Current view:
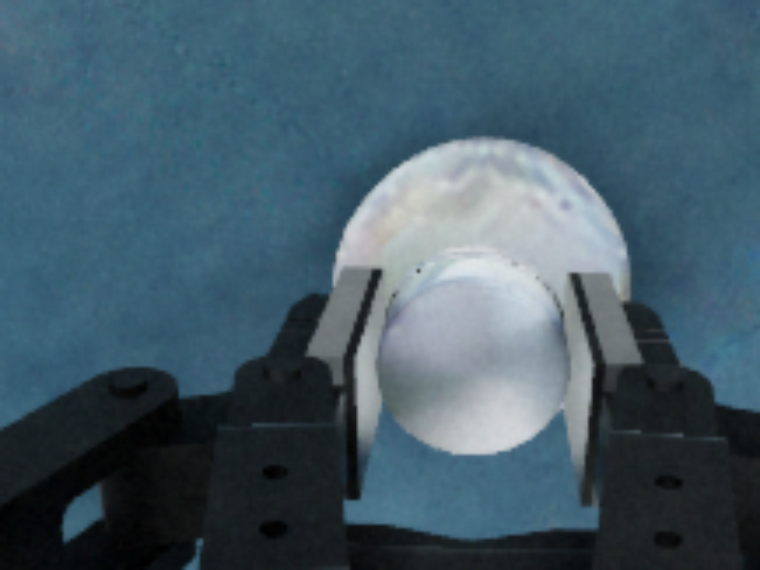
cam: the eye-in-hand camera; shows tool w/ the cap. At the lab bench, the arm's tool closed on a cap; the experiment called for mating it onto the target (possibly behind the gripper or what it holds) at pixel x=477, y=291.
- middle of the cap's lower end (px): (474, 326)
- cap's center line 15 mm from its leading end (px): (473, 363)
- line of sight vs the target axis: 4°
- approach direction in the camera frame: [0.02, 0.00, 1.00]
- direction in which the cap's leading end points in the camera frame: [0.04, -0.28, 0.96]
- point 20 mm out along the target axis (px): (477, 299)
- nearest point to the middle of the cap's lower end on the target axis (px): (477, 302)
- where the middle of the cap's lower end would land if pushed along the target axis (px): (474, 313)
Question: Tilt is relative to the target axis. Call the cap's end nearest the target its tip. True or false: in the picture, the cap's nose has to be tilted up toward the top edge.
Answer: False
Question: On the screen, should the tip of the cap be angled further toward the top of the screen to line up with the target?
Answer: No
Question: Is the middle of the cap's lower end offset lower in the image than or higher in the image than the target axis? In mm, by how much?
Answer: lower, 4.2 mm
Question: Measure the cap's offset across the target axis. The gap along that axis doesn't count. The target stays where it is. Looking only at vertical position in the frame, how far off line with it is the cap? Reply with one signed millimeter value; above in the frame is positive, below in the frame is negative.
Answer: -4.2 mm
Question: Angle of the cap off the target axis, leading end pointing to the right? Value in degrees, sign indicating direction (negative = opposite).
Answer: 1
